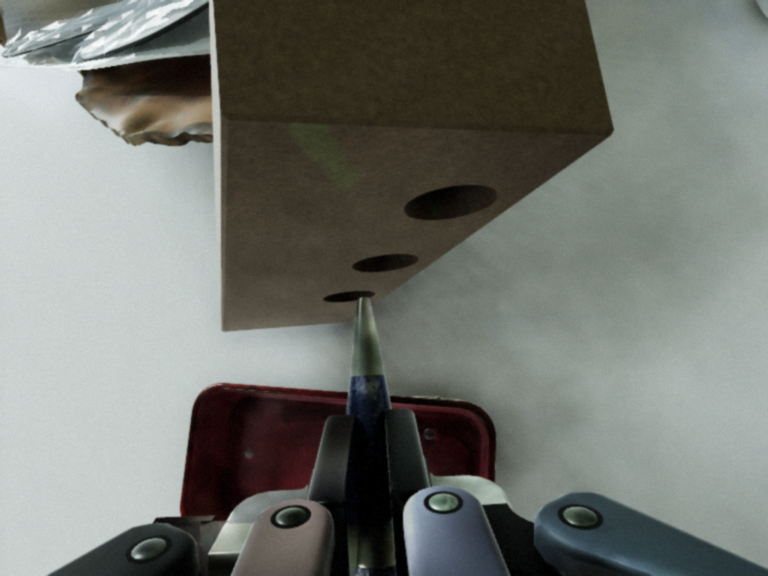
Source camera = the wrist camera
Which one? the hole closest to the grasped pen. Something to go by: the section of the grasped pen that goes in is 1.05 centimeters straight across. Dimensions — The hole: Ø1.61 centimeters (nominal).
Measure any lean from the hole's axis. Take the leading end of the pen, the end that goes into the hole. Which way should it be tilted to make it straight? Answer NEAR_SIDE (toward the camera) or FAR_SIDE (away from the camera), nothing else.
NEAR_SIDE
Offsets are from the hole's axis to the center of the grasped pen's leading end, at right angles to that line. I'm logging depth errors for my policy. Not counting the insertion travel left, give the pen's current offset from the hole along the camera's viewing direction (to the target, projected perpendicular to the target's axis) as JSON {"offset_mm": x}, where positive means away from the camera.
{"offset_mm": 4.5}
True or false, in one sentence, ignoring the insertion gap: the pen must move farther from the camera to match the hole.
False, it must not move farther from the camera.
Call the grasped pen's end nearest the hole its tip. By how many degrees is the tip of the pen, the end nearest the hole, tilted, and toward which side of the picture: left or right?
4° to the right
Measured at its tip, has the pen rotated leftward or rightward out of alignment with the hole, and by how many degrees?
Rightward, 4°
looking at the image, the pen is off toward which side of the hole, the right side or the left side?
the left side
